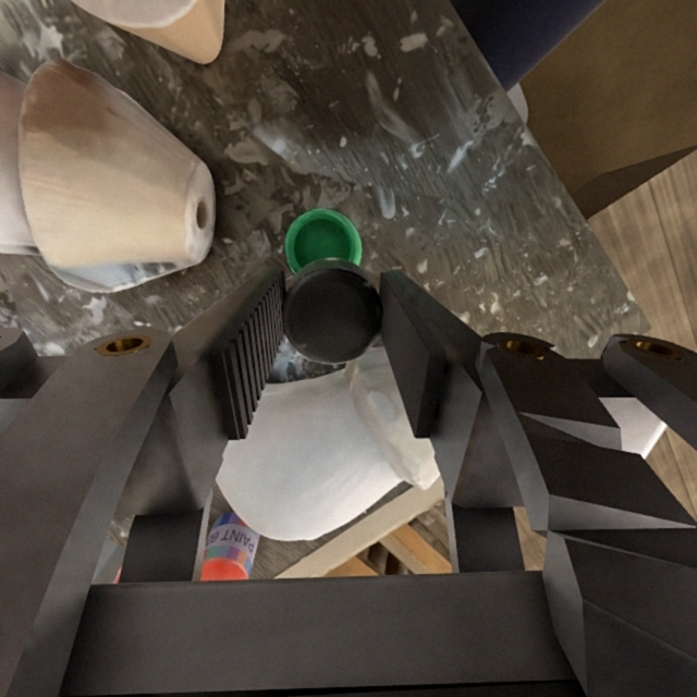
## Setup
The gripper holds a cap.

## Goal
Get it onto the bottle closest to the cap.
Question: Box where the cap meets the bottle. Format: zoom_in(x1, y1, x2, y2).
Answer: zoom_in(210, 150, 510, 450)
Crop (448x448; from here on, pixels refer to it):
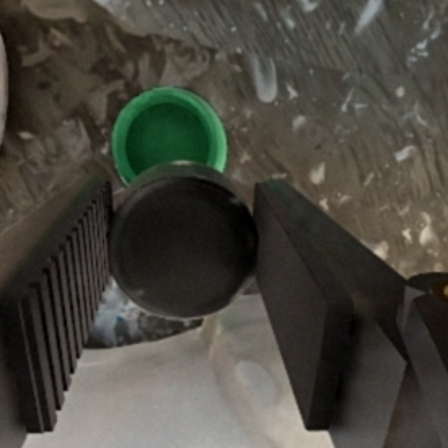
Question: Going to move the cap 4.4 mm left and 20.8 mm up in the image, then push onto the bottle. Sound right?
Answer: No. Swing the cap's back end 10 deg up in the image, pivoting on its leading end. Then make that move, and push it straight on.
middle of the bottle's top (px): (165, 146)
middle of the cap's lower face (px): (182, 230)
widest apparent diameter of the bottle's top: 113 px
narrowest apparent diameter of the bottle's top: 105 px
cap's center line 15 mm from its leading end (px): (183, 251)
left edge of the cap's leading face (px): (113, 231)
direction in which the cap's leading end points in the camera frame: [-0.06, -0.46, 0.88]
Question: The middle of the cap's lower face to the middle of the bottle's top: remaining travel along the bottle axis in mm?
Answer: Unclear when looking along the axis: probably 0 to 13 mm. A side view would help.
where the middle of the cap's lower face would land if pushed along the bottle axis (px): (183, 225)
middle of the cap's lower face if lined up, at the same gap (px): (163, 145)
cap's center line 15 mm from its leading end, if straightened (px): (182, 240)
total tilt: 10 deg
